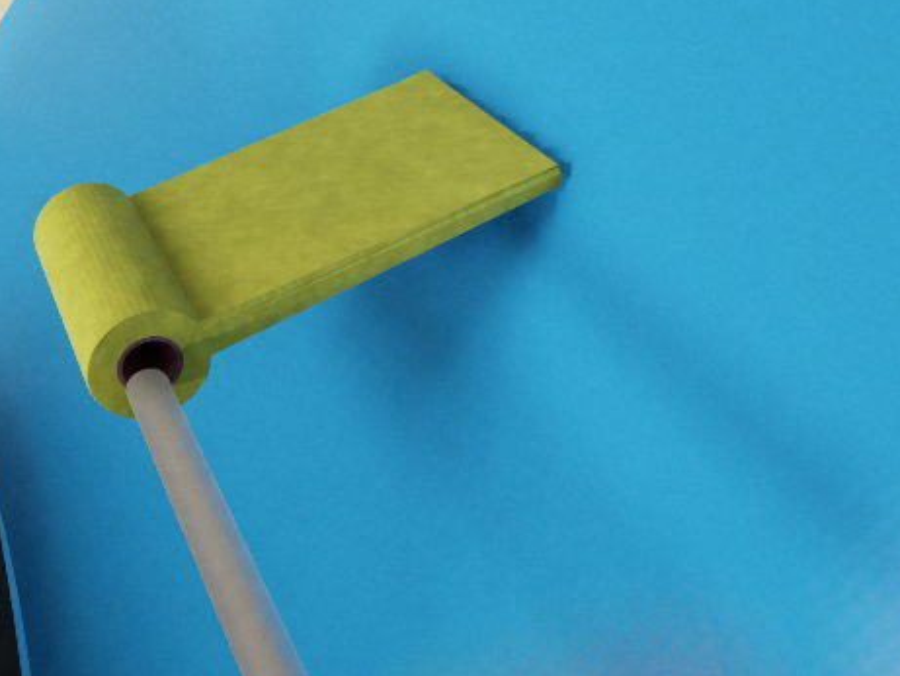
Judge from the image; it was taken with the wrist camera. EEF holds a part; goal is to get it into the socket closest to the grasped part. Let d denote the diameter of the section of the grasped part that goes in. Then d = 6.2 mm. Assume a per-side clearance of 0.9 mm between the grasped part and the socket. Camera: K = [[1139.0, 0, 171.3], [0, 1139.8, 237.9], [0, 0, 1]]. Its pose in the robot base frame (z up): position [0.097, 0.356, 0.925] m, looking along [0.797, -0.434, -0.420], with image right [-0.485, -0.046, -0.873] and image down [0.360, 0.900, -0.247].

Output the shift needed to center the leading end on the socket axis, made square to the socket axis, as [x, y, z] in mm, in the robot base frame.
[-1.8, -1.5, 0.0]
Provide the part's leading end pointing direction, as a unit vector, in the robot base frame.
[0.63, -0.77, 0.00]
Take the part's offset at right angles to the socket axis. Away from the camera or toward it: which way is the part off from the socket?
away
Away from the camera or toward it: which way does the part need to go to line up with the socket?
toward
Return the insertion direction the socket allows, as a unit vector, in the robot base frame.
[0.64, -0.77, 0.00]
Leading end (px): (146, 385)
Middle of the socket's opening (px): (150, 365)
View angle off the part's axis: 39°
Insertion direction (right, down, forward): [-0.28, -0.46, 0.84]
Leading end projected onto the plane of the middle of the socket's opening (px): (143, 379)
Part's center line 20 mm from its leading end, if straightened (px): (189, 480)
